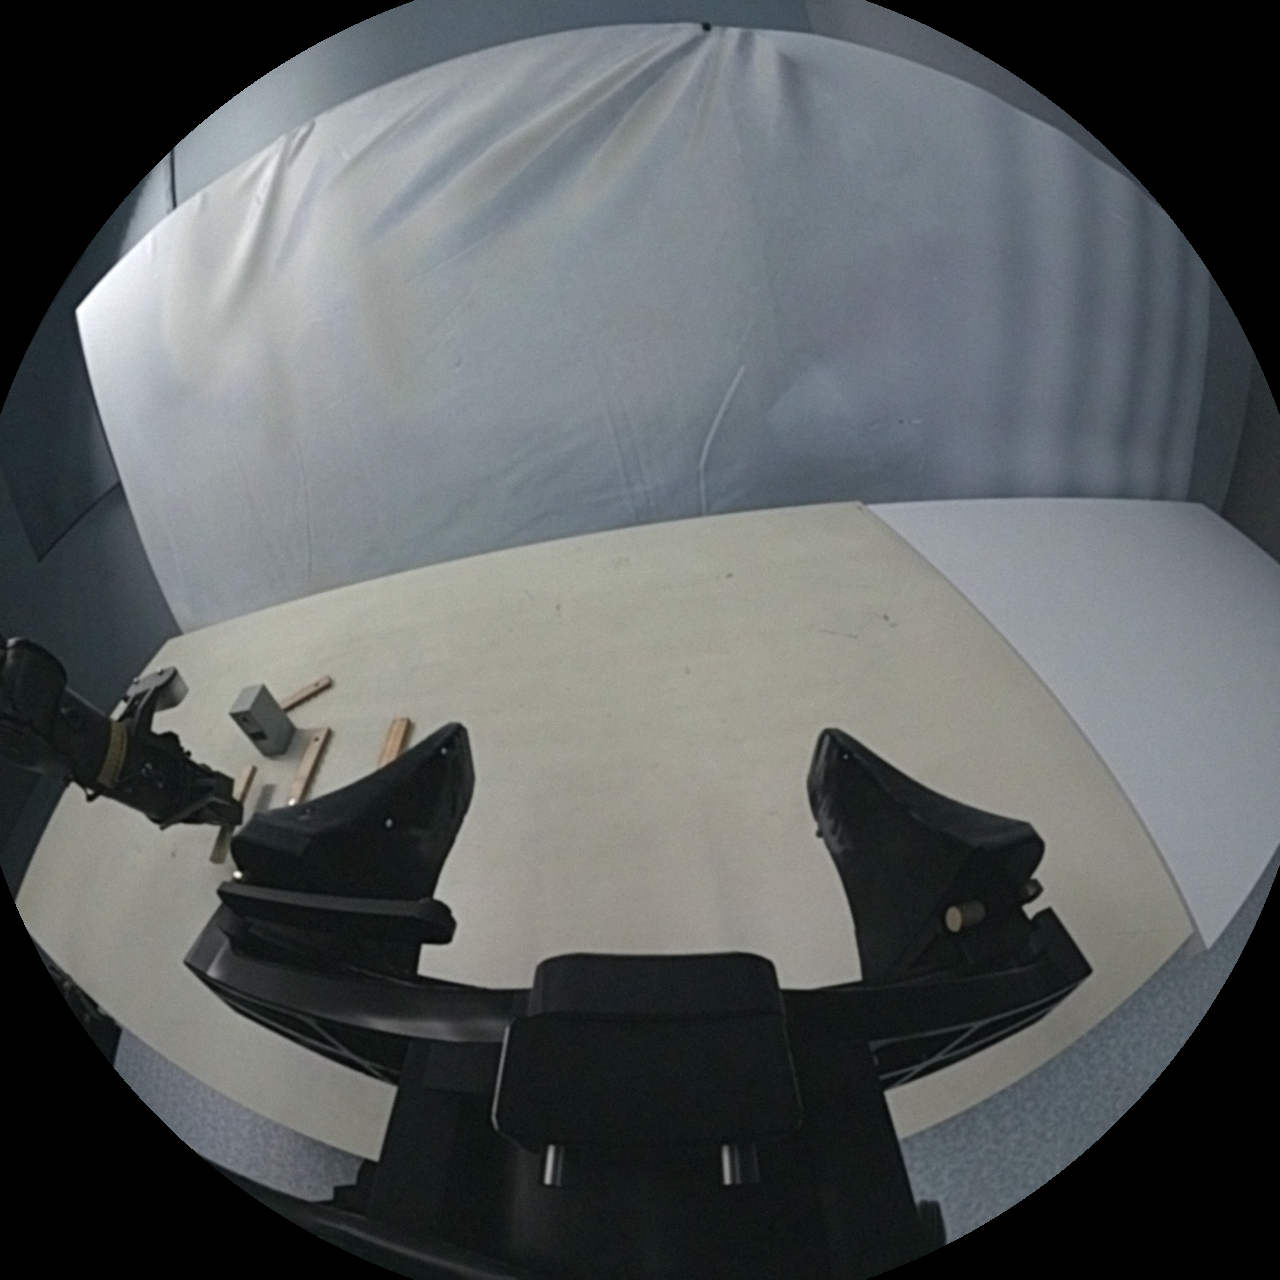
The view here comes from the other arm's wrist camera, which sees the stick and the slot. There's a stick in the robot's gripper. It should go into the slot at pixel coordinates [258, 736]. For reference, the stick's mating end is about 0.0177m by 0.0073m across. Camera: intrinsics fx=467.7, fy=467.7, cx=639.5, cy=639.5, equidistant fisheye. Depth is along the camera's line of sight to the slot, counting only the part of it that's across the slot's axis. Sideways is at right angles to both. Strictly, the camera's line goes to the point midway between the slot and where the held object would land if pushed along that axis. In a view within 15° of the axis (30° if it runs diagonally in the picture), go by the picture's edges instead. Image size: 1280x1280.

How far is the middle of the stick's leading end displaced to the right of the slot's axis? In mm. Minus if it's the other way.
7.0
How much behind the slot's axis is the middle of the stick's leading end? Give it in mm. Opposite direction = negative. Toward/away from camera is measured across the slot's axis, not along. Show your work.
Leading end at (251, 767), slot at (258, 736)
Gap along the axis ≈ 33.1 mm
Pushed straight in, it lands at (262, 742)
Its miss has a component of 3.5 px away from the viewer
Scale that way ≈ 0.47 px/mm
Offset = 3.5 / 0.47 = 7.4 mm
Answer: 7.4
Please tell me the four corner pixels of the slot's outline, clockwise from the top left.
(249, 733), (261, 732), (267, 738), (255, 740)
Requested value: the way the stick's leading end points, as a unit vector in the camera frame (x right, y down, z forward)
[-0.16, -0.61, 0.78]
